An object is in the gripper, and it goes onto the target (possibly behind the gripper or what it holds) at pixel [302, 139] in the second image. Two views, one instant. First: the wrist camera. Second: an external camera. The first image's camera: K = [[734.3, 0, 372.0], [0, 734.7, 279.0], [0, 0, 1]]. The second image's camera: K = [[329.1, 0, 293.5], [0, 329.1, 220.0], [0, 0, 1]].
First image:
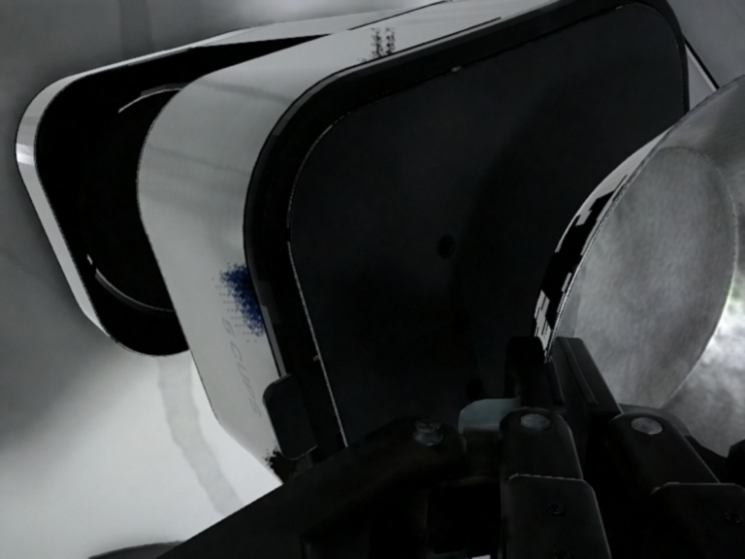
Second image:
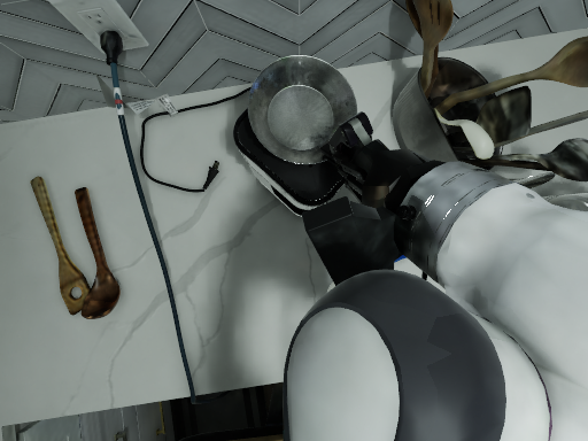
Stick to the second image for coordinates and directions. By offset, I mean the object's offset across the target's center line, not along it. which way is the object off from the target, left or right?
left
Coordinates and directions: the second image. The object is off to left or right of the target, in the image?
Left
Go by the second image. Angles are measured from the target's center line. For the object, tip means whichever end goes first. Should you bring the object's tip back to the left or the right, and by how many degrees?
The right, 6°
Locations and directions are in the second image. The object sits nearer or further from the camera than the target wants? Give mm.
Further, 21 mm.
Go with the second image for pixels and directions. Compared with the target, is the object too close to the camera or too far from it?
Too far
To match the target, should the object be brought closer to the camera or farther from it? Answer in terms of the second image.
Closer
